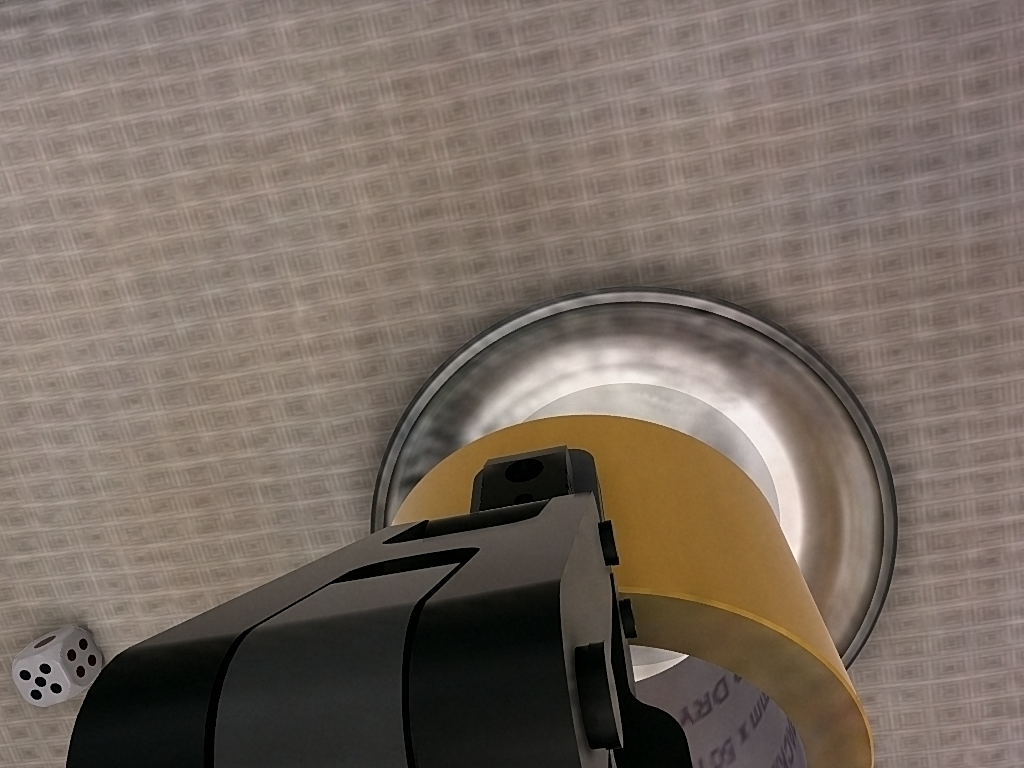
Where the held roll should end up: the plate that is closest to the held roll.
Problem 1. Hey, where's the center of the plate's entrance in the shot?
[628, 549]
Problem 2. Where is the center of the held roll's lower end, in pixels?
[581, 584]
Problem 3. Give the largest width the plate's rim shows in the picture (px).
499 px
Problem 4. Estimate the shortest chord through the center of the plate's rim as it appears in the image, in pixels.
457 px
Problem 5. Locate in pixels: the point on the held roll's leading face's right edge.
[785, 563]
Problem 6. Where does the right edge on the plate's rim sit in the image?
[884, 519]
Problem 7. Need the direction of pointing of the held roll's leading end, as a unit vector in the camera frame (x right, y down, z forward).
[0.03, -0.47, 0.88]
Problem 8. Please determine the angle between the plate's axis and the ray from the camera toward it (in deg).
26°
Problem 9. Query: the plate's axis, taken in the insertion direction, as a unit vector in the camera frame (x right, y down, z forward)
[0.06, -0.23, 0.97]
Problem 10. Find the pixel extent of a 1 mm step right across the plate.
3.8
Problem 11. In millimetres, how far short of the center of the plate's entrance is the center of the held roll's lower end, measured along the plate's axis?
18 mm
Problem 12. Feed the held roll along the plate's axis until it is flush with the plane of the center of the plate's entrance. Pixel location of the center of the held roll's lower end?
[579, 552]
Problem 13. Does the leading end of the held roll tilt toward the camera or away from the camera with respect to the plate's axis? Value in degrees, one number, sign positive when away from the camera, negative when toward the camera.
-15
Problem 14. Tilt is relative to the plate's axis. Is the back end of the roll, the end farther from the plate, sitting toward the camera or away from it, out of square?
Away from it
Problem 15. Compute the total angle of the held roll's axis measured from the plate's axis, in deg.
15°
